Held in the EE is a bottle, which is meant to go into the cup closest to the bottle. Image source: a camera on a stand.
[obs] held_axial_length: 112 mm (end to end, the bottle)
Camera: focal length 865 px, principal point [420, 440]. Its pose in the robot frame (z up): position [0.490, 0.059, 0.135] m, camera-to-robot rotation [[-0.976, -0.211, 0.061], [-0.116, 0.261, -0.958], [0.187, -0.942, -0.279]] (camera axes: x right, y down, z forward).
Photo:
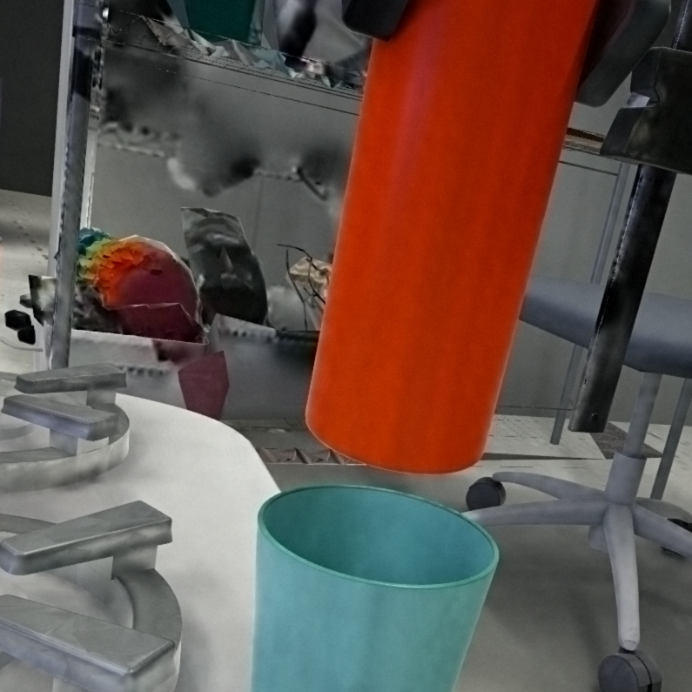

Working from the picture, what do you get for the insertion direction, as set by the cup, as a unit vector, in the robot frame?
[0.00, 0.00, -1.00]
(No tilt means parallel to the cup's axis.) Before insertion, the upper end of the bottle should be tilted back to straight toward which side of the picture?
Left
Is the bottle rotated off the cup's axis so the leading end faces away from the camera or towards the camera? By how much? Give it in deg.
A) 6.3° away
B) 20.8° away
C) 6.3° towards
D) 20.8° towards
A
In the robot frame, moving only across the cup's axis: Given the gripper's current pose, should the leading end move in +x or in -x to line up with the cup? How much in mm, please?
-x, 0.7 mm
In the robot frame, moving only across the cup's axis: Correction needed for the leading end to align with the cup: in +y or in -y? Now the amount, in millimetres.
-y, 0.5 mm
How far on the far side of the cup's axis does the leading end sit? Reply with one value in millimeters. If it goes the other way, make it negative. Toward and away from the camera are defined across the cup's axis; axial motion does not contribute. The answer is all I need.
-0.4
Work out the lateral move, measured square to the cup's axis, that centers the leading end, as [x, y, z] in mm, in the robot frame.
[-0.7, -0.5, 0.0]
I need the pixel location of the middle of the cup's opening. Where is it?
[380, 529]
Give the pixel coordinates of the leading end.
[394, 435]
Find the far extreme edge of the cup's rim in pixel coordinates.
[387, 490]
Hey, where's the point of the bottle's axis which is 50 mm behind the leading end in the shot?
[452, 170]
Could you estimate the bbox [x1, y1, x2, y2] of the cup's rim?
[263, 485, 493, 584]
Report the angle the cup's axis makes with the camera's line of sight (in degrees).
67.5°
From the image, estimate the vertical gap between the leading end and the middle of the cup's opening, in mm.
19.9 mm
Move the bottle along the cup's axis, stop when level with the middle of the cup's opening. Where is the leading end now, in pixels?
[376, 529]
